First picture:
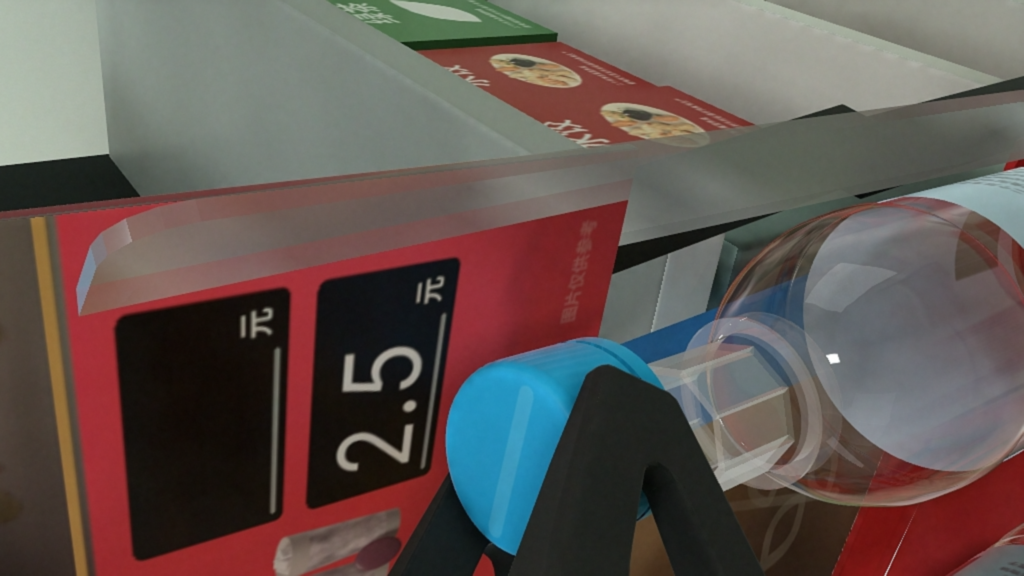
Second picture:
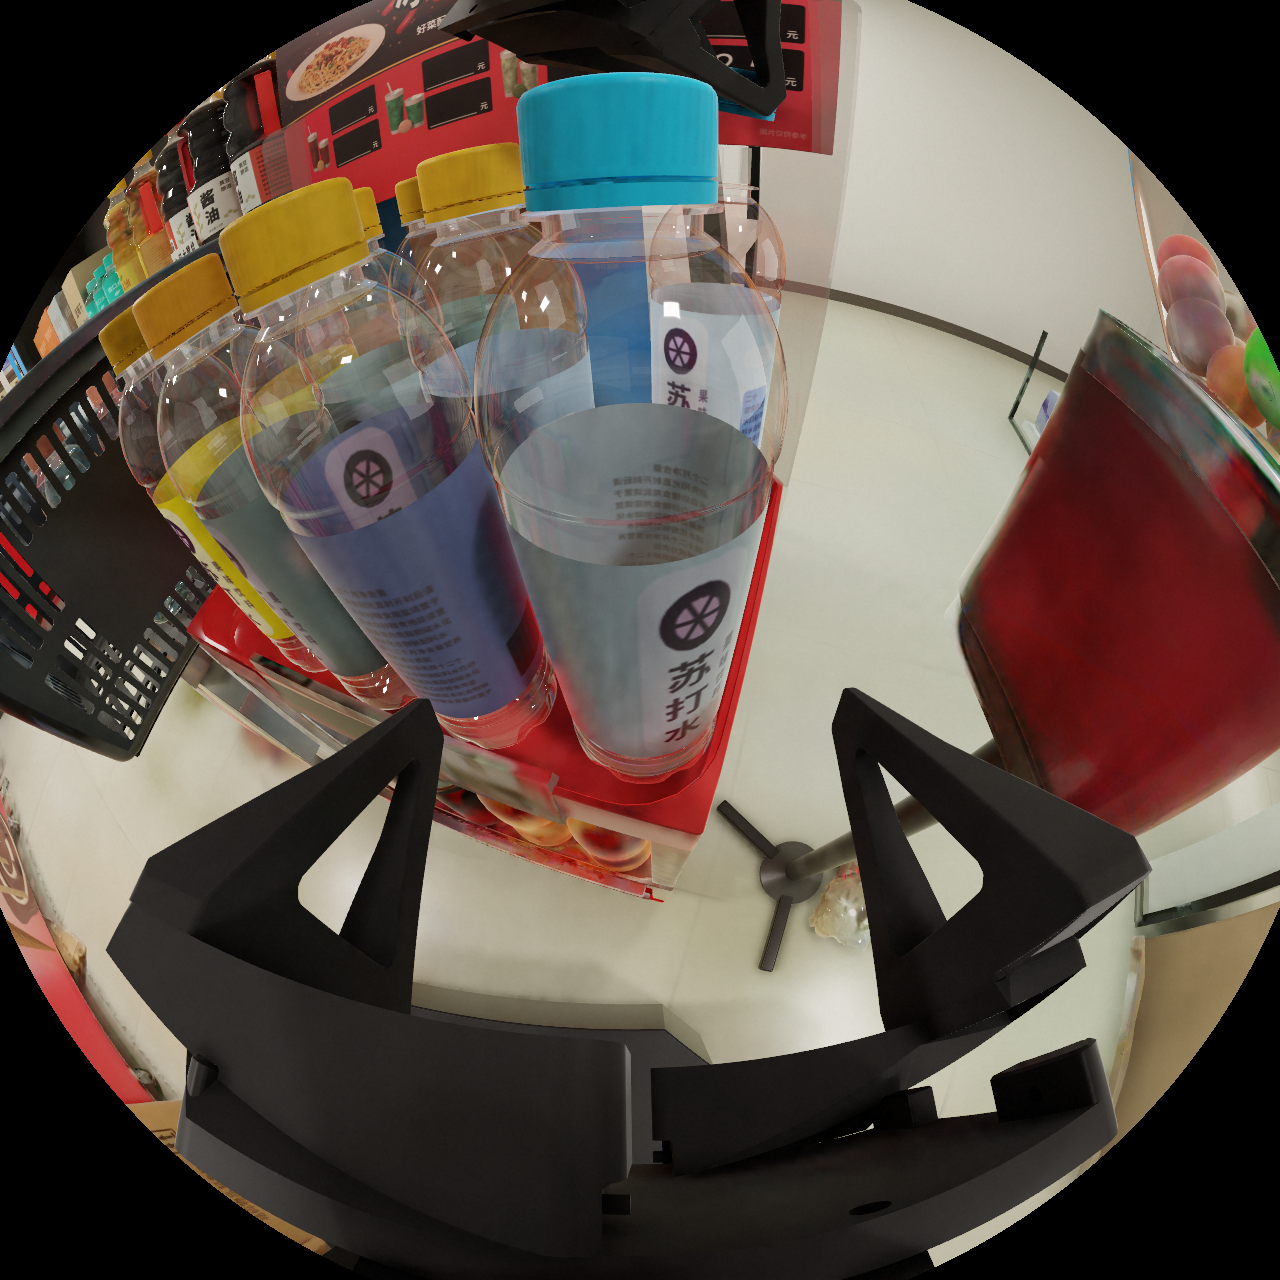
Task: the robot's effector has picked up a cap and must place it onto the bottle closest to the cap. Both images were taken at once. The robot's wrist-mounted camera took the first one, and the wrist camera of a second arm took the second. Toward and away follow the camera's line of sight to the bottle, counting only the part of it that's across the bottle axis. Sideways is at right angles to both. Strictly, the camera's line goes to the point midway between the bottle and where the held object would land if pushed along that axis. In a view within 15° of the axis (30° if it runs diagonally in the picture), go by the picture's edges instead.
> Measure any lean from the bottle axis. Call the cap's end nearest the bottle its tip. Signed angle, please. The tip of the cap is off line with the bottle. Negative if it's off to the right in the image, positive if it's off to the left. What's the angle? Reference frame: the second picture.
8°

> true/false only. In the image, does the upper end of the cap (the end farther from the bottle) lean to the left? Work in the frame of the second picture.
false

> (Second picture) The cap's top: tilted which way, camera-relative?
Toward the camera.

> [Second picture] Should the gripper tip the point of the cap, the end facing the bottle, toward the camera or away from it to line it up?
Toward the camera

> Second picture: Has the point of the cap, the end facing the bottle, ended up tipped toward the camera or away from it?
Away from it

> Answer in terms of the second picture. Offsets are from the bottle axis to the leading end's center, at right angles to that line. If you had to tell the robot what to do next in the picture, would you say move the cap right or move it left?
I'd say move it left.

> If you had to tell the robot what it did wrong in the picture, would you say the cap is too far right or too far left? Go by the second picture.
I'd say it's too far right.

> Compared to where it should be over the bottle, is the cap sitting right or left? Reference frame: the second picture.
right
